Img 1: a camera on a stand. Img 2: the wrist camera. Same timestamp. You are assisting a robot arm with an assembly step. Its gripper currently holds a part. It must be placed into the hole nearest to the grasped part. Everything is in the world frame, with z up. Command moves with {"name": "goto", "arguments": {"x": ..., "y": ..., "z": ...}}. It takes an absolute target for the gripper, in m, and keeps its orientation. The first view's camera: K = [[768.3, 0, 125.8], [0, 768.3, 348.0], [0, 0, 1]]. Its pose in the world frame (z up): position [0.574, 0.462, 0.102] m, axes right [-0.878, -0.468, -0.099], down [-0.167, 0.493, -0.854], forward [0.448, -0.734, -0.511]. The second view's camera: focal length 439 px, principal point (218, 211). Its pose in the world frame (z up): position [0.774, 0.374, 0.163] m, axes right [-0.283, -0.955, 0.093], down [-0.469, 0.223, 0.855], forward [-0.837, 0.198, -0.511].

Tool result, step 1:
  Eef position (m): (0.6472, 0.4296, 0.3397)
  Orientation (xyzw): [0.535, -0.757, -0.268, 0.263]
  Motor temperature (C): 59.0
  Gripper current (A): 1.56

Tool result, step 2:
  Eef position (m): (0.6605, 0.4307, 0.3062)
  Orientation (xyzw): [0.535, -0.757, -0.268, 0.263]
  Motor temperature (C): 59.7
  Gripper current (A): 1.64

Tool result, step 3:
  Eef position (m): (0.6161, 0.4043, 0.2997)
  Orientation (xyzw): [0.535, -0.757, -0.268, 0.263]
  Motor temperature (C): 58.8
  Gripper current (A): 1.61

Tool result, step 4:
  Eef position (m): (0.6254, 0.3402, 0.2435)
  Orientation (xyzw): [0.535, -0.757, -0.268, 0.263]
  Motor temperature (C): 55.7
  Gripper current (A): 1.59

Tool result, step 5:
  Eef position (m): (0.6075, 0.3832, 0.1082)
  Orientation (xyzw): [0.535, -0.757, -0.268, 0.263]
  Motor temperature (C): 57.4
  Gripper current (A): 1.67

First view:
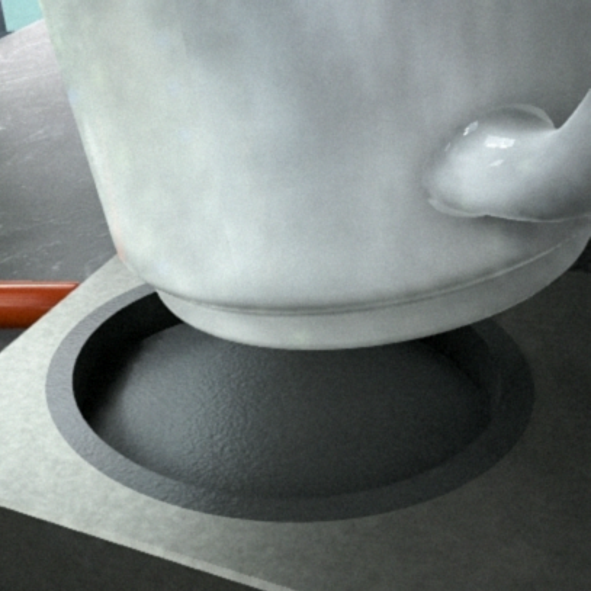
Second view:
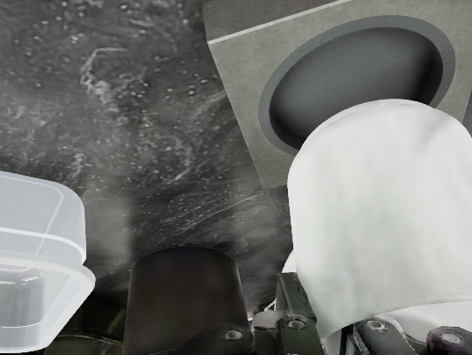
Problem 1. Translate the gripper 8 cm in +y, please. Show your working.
Now at (0.6075, 0.3832, 0.1082)
Move by (0.0000, 0.0800, 0.0000)
x: 0.6075 + 0.0000 = 0.6075
y: 0.3832 + 0.0800 = 0.4632
z: 0.1082 + 0.0000 = 0.1082
=> {"name": "goto", "arguments": {"x": 0.6075, "y": 0.4632, "z": 0.1082}}
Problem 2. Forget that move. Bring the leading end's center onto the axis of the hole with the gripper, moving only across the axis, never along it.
{"name": "goto", "arguments": {"x": 0.6206, "y": 0.3850, "z": 0.1082}}
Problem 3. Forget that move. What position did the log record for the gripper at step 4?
(0.6254, 0.3402, 0.2435)
